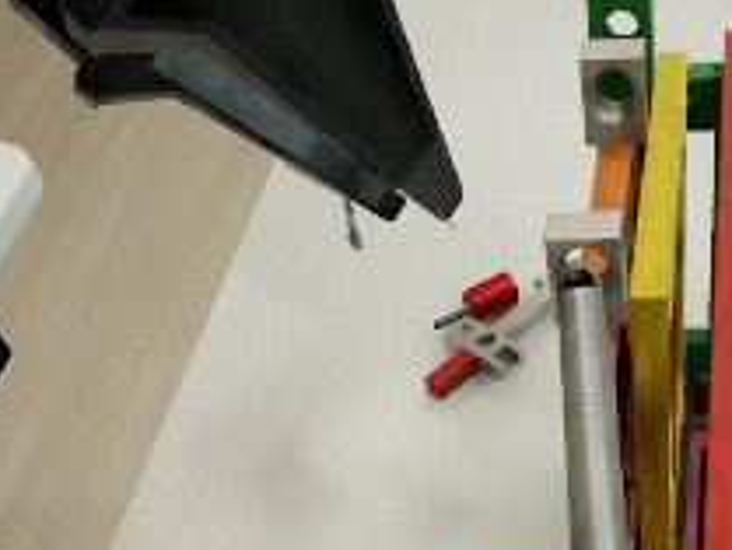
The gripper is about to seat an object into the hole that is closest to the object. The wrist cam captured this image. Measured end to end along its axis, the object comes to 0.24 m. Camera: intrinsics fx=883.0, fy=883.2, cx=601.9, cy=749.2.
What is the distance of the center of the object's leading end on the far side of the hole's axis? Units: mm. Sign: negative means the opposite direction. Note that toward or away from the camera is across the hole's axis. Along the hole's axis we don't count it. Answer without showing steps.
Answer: -3.1
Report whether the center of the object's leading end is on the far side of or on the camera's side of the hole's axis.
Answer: camera's side
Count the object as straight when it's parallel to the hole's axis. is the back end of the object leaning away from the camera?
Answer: no
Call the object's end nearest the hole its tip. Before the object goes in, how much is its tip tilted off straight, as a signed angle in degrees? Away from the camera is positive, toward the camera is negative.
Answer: +7°
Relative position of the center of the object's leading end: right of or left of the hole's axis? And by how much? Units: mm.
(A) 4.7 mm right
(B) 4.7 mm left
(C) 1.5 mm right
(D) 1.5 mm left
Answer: D
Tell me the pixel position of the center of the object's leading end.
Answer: (577, 270)
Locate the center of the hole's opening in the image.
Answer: (585, 274)
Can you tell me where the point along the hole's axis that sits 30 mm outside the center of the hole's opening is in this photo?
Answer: (567, 383)
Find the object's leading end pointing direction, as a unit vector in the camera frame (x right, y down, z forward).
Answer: [-0.06, -0.82, 0.57]
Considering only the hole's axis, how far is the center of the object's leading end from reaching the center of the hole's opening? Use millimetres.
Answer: 4.0 mm
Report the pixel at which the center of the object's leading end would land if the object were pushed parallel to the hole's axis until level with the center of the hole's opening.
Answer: (580, 257)
